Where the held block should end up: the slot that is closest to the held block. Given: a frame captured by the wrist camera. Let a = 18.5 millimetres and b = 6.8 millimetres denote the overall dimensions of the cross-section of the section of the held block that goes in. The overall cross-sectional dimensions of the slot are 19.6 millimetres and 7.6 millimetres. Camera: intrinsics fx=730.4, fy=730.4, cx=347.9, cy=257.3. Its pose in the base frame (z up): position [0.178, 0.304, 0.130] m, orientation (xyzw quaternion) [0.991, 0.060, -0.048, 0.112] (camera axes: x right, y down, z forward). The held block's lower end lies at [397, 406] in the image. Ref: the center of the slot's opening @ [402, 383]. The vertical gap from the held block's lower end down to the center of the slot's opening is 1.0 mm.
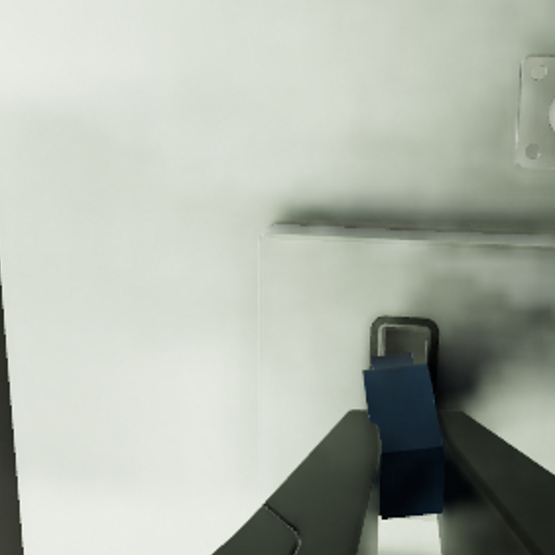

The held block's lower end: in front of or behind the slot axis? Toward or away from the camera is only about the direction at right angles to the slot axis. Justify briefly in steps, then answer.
Leading end at [397, 406], slot at [402, 383]
Gap along the axis ≈ 1.0 mm
Pushed straight in, it lands at [397, 404]
Its miss has a component of 20.9 px away from the viewer
Scale that way ≈ 5.57 px/mm
Offset = 20.9 / 5.57 = 3.8 mm
Answer: behind

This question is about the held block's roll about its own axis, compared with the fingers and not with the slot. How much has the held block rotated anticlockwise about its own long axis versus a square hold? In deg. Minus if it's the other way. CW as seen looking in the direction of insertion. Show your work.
Across its leading end, its midline runs from [376, 408] to [417, 404]
Square in the fingers, that would run from [376, 406] to [417, 406]
So it's rolled about 7° anticlockwise
Answer: 7

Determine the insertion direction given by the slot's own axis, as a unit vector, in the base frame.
[0.00, 0.00, -1.00]

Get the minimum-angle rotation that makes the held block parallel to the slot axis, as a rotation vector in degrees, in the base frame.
[2, -7, 0]

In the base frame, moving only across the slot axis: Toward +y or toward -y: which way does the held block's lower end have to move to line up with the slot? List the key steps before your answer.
Move to the right ≈ 0.5 mm, along [1.00, 0.03, 0.00]
Move away from the viewer ≈ -3.8 mm, along [0.03, -1.00, 0.00]
y: 0.5 × 0.03 + -3.8 × -1.0 = 3.8 mm
Answer: +y

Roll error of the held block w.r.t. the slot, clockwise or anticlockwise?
anticlockwise

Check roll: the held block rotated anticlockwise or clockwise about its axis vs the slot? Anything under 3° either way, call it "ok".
anticlockwise

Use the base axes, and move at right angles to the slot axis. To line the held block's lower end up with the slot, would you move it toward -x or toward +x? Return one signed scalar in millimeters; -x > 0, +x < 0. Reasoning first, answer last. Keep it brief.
Move to the right ≈ 0.5 mm, along [1.00, 0.03, 0.00]
Move away from the viewer ≈ -3.8 mm, along [0.03, -1.00, 0.00]
x: 0.5 × 1.0 + -3.8 × 0.03 = 0.4 mm
Answer: -0.4

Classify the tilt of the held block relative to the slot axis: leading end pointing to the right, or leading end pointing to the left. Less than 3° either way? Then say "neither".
left
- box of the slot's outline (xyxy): [377, 326, 428, 439]
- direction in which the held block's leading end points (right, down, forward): [-0.01, -0.20, 0.98]
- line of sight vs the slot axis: 22°
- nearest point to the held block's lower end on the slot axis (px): [402, 385]
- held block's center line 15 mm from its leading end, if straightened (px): [392, 448]
